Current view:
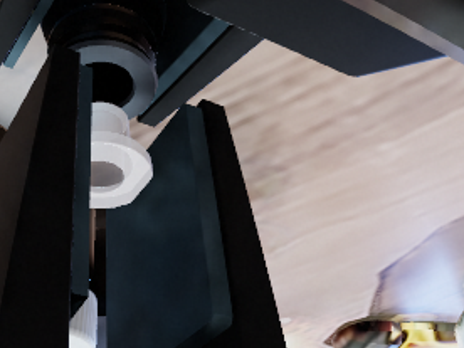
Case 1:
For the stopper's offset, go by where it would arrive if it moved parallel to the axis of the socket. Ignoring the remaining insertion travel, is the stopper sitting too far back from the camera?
Yes.
